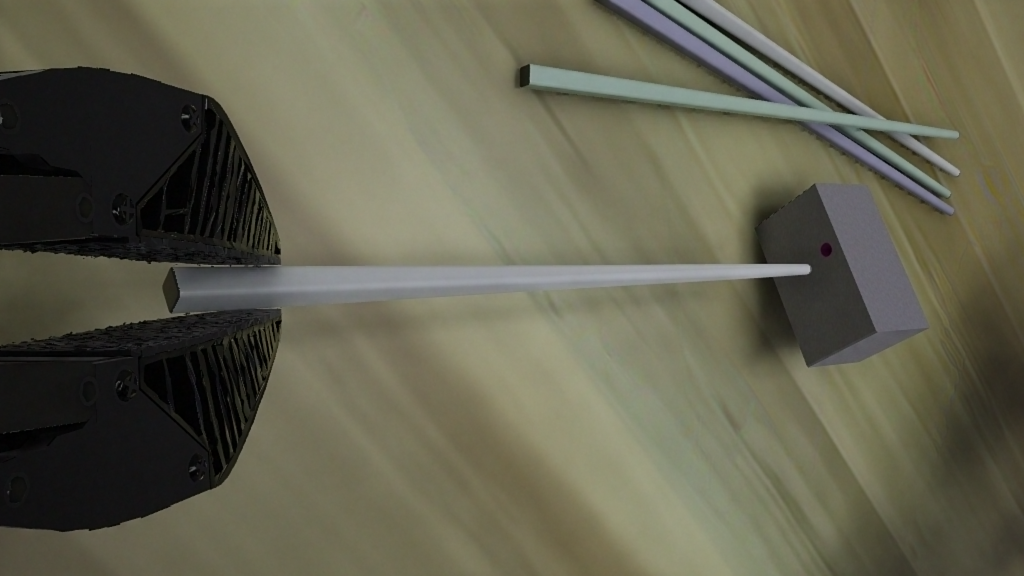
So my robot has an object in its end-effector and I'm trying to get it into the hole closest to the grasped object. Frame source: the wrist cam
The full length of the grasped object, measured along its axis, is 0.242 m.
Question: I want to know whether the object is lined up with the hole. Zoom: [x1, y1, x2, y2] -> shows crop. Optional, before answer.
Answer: [730, 220, 860, 350]
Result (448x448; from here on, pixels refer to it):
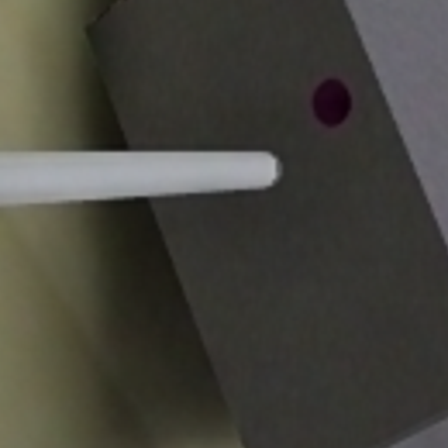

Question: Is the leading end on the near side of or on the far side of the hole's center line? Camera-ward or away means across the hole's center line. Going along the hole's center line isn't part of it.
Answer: Near side

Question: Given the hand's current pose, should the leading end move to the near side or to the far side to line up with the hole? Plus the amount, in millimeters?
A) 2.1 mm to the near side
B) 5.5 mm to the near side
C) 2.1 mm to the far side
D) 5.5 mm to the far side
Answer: D
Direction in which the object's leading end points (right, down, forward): [0.76, -0.03, 0.65]

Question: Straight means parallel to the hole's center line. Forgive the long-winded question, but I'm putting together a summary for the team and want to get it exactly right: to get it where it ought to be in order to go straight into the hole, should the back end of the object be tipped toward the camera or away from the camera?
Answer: Away
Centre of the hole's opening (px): [331, 102]
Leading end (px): [266, 169]
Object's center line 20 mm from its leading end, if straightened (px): [136, 173]
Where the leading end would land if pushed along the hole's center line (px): [371, 166]
